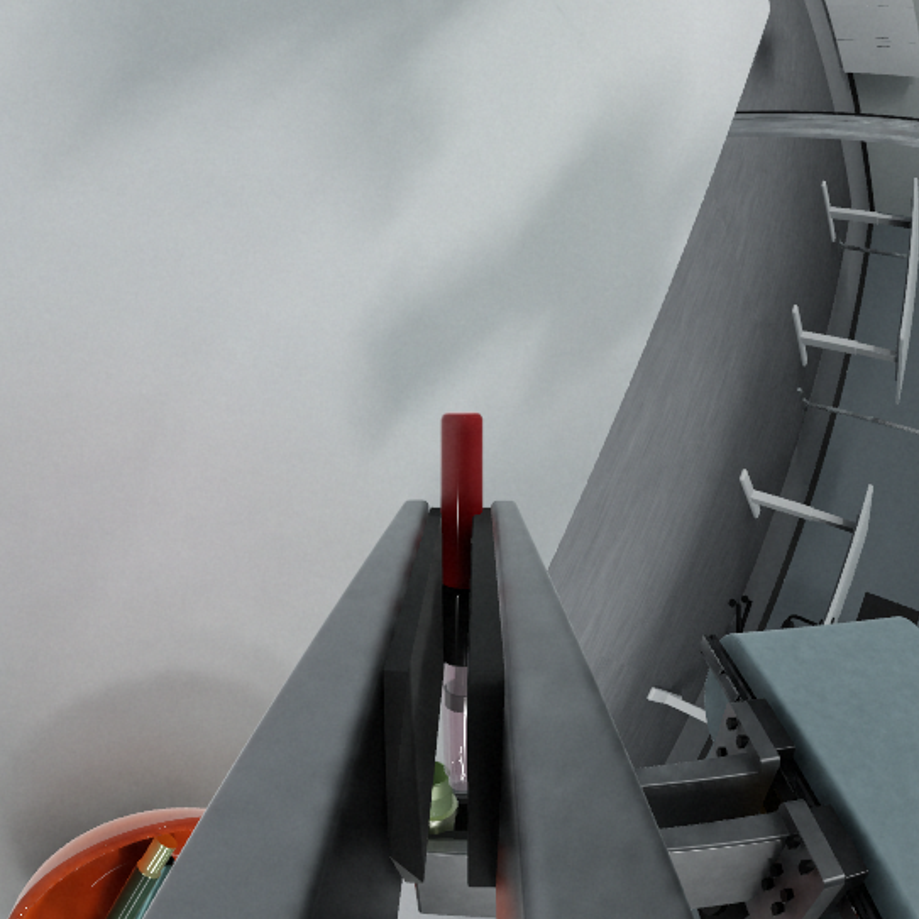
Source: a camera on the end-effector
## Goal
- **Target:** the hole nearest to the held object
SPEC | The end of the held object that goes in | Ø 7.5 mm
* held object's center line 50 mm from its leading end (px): (461, 544)
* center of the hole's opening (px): (431, 773)
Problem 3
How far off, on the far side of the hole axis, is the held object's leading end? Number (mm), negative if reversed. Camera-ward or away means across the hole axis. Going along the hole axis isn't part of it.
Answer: -8
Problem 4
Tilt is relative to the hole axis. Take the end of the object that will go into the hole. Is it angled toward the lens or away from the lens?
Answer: Toward the lens
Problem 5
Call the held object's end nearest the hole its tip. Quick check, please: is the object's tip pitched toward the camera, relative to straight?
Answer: Yes
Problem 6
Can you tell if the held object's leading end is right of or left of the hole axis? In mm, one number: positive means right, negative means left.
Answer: 6
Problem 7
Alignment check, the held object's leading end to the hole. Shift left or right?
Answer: left
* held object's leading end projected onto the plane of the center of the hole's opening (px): (462, 800)
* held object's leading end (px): (462, 782)
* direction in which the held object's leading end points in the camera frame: [0.00, 0.95, 0.31]
